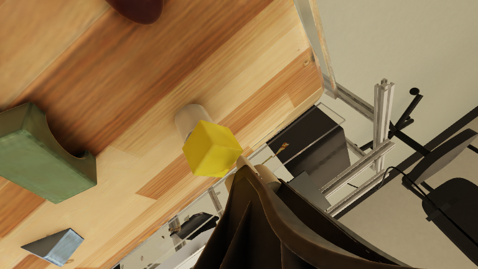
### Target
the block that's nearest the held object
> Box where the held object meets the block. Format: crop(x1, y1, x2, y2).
crop(170, 100, 300, 230)
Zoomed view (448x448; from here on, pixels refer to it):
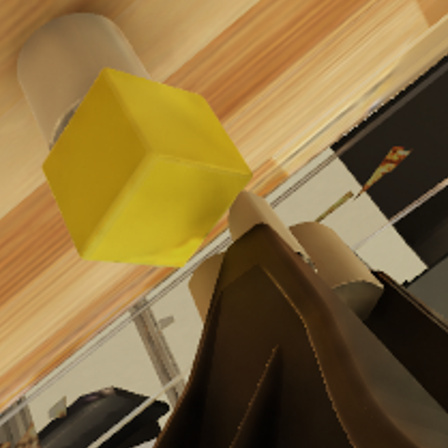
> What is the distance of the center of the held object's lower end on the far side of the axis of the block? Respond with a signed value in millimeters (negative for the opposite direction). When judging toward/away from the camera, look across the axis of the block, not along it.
10.4
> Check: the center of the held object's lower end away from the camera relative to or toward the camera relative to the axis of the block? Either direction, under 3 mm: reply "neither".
away
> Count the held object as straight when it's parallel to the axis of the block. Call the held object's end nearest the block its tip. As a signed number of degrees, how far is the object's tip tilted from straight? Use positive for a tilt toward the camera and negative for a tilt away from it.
-27°
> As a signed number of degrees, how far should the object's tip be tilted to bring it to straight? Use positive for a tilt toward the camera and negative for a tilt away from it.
+27°
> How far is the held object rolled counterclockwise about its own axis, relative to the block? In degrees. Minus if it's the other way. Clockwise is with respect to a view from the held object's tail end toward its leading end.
-2
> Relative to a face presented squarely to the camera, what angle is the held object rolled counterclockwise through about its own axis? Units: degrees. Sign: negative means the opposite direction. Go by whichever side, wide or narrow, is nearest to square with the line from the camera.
31
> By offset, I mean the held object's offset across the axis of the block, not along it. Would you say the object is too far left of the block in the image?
No
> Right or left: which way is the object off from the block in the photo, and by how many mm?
Right, 12.1 mm
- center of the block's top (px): [171, 218]
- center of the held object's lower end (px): [261, 257]
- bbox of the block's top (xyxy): [79, 155, 257, 270]
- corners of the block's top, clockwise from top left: [154, 155], [257, 176], [184, 270], [79, 262]
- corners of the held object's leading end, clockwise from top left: [241, 186], [336, 229], [280, 323], [184, 287]
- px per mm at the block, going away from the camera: 2.8
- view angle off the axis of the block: 54°
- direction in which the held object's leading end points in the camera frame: [-0.27, -0.30, 0.92]
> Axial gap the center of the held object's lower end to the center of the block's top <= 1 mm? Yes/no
no
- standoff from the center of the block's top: 13.1 mm
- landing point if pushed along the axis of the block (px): [234, 213]
